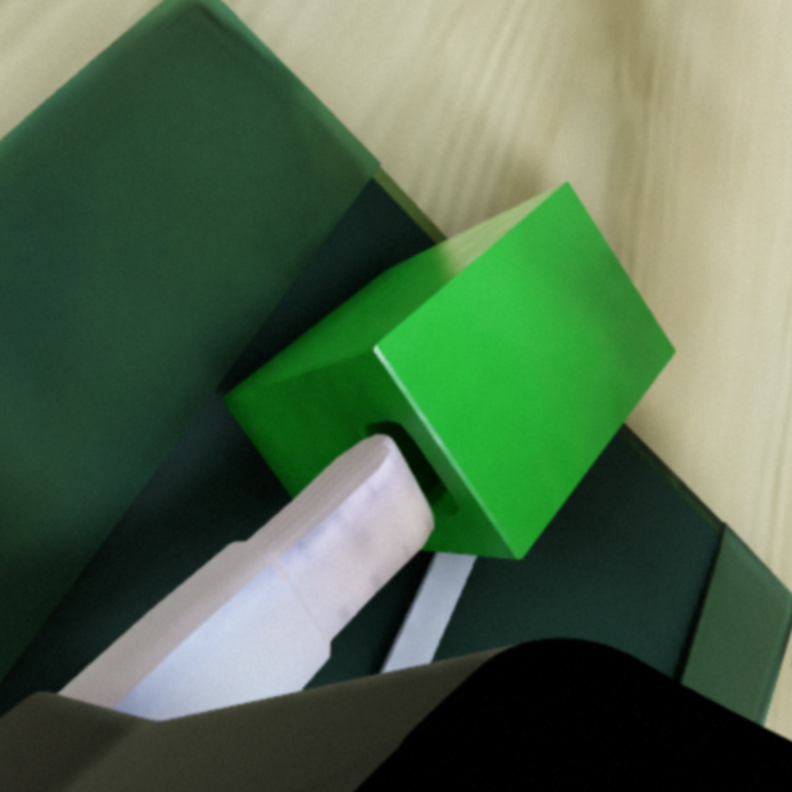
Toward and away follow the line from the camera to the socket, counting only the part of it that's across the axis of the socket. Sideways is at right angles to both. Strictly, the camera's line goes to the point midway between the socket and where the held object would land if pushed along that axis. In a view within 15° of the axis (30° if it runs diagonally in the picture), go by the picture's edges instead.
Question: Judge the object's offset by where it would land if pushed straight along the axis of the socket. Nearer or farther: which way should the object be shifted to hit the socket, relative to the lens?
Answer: Farther

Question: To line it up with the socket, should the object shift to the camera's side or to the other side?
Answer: the other side

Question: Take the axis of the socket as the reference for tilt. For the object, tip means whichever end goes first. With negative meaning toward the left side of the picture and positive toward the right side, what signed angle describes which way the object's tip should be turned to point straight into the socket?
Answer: -2°

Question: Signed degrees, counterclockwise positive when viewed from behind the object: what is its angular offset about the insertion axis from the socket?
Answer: -10

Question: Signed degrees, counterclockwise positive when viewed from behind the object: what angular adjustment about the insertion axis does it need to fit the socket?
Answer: +10
